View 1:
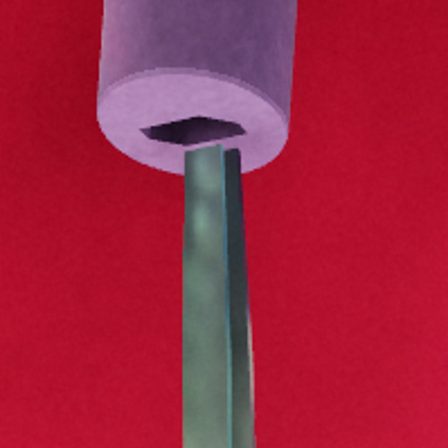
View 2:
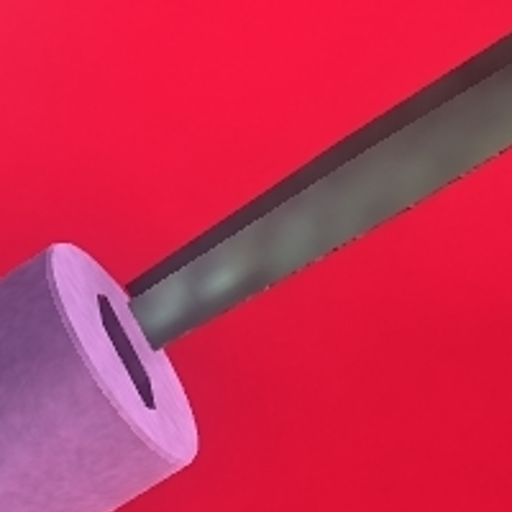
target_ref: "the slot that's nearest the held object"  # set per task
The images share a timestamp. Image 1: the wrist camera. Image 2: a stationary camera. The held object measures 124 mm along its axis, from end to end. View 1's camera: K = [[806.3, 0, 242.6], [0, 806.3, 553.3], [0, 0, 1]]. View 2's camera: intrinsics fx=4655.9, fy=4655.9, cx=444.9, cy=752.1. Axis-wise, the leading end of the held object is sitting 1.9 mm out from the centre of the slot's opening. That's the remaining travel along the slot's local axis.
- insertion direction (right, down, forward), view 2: [-0.83, 0.49, 0.25]
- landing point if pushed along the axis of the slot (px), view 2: (119, 331)
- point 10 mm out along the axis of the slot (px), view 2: (217, 294)

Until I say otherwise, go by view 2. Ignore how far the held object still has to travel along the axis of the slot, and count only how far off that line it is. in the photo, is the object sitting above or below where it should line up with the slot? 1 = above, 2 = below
1

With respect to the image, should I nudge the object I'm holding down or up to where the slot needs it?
down
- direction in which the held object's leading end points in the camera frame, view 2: [-0.85, 0.51, 0.12]
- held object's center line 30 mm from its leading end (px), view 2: (420, 146)
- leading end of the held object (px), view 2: (136, 320)

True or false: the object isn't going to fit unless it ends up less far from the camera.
True
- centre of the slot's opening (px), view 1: (193, 131)

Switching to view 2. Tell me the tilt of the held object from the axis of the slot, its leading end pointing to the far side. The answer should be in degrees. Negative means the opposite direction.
-8

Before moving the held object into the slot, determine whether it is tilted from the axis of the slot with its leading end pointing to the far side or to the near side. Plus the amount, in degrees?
near side, 8°
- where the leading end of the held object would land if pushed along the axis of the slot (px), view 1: (213, 132)
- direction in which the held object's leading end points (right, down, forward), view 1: [-0.02, -1.00, -0.10]
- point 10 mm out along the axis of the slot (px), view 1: (187, 213)
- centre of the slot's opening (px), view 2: (126, 351)
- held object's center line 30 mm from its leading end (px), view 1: (217, 399)
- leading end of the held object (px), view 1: (211, 148)
